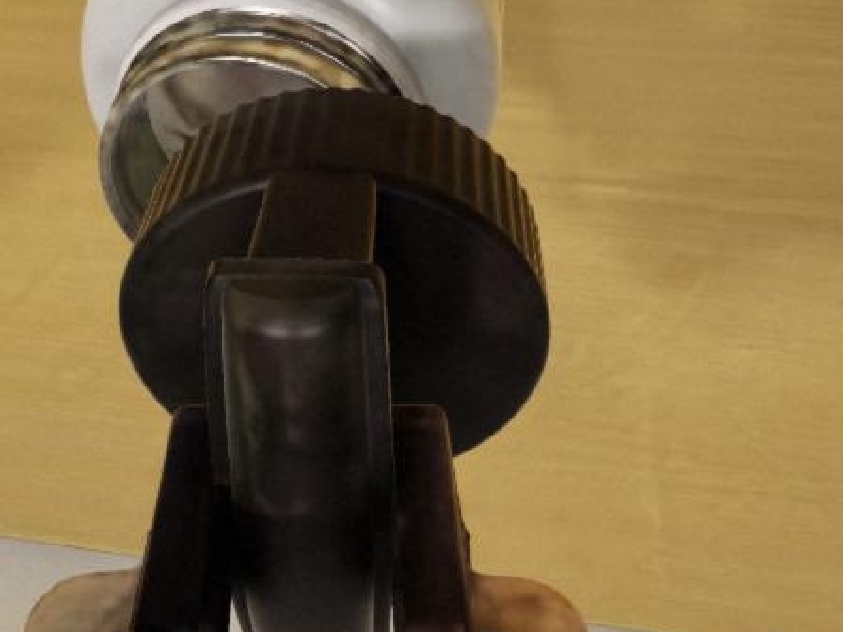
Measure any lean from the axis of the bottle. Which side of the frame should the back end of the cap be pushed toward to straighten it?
Left
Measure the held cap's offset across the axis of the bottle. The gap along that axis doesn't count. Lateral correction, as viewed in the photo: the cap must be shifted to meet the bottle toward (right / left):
Left
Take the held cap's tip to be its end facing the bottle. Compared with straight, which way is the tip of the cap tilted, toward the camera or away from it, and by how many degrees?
Away from the camera, 2°
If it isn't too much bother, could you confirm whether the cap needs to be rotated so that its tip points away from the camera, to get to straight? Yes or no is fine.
No
